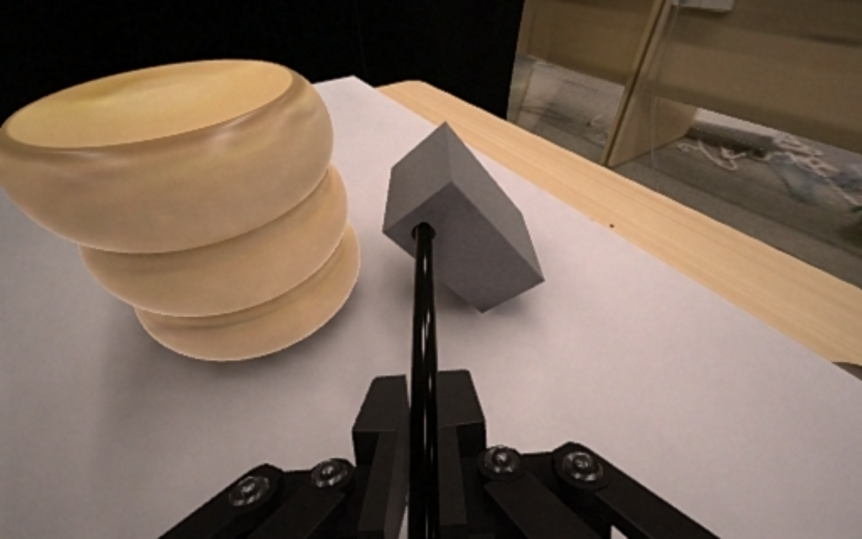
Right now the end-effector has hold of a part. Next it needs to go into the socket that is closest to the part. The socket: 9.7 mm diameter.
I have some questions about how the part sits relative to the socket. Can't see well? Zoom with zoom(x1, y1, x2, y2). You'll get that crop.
zoom(310, 160, 480, 330)
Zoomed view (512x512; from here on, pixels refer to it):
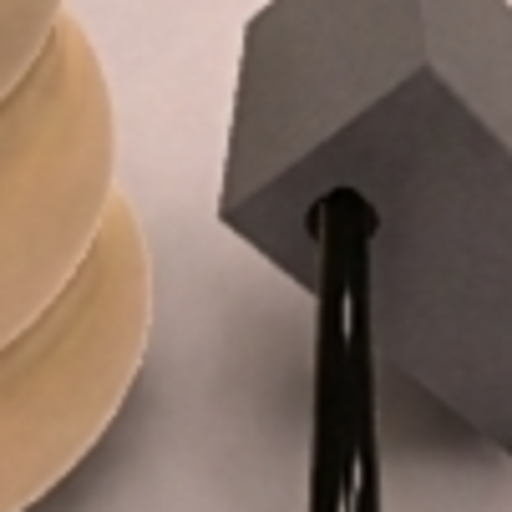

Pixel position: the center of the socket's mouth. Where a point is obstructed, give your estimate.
(341, 221)

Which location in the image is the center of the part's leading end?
(343, 194)

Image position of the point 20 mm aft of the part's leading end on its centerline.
(344, 303)

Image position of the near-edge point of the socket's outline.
(342, 191)

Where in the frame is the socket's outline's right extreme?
(378, 222)

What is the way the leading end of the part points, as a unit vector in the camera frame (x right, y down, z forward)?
[-0.02, -0.69, 0.72]

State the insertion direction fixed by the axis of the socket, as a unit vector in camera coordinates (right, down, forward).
[-0.01, -0.70, 0.72]

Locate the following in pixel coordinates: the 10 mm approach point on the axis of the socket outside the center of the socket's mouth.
(341, 271)

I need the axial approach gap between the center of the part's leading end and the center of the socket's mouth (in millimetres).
3.8

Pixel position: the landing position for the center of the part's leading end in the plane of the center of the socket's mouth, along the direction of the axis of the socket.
(343, 176)

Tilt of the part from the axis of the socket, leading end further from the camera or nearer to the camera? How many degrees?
1 degree further

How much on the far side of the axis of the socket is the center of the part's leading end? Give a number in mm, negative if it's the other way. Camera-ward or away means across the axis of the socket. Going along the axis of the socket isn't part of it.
-7.2

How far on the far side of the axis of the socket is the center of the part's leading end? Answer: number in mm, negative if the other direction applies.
-7.2

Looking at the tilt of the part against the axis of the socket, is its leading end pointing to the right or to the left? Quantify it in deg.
1 degree left
